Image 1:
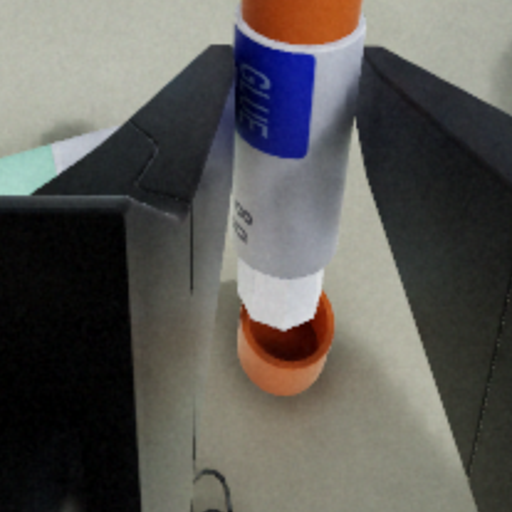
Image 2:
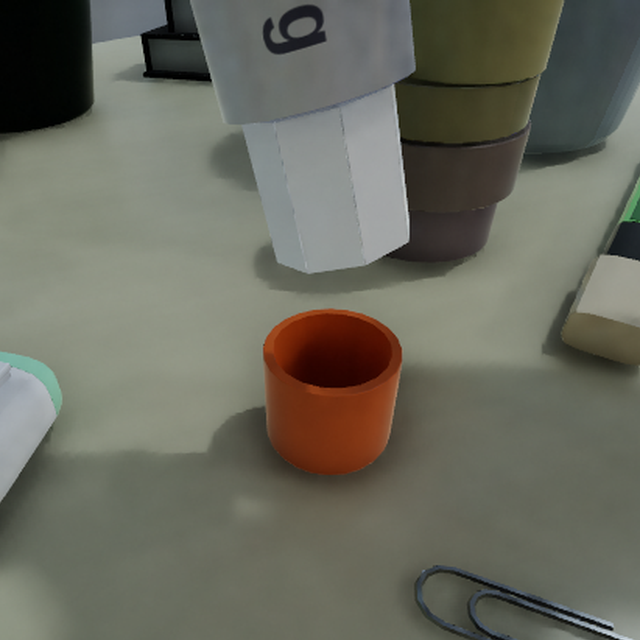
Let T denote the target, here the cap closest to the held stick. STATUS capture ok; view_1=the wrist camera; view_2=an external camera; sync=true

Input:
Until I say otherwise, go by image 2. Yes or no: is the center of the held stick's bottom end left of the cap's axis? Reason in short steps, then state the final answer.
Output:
Bottom at (343, 241), cap at (332, 348)
Gap along the axis ≈ 20.5 mm
Pushed straight in, it lands at (335, 367)
Its miss has a component of 4.2 px right
Scale that way ≈ 6.66 px/mm
Offset = 4.2 / 6.66 = 0.6 mm
Answer: No

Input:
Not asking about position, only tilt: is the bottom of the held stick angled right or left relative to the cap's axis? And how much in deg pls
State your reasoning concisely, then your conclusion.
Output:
Bottom at (343, 241)
20 mm back along its center line: (309, 59)
If it were straight, that would be at (355, 56)
The difference has a component of 45.8 px left
At about 10.03 px/mm, that's 45.8 / 10.03 = 4.6 mm
Its rear end leans asin(4.6 / 20) = 13° that way, so its bottom points right
Answer: Right, 13°

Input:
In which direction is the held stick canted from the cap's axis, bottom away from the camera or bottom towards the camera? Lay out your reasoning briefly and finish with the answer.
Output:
If it were straight, the held stick would be seen about 62° from end-on
It's seen about 69° from end-on
Its rear end leans 69 - 62 = 7° away from the camera, so its bottom points towards the camera
Answer: Towards

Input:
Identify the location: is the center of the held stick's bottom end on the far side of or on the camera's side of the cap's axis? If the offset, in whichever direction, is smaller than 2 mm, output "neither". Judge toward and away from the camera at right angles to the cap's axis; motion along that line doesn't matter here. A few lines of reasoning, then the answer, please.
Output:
Image 2: bottom at (343, 241), cap at (332, 348)
Image 1: bottom at (279, 291), cap at (287, 317)
Let g be the gap along the axis, d the offset away from image 2's camera, and s the offset to the right in image 2
s ≈ 0.6 mm
In image 2 it looks 13.1 mm out along the axis: 0.78 g + 0.63 d = 13.1
In image 1 it looks -2.8 mm across the axis (right is positive): 0.7 d + 0.72 s = -2.8
Solving: g = 20.5 mm, d = -4.6 mm
Answer: Camera's side
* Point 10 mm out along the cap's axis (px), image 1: (291, 299)
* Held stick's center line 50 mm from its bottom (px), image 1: (293, 91)
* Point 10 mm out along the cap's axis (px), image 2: (335, 293)
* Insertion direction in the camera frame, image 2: [0.04, 0.75, 0.66]
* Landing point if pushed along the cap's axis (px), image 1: (271, 329)
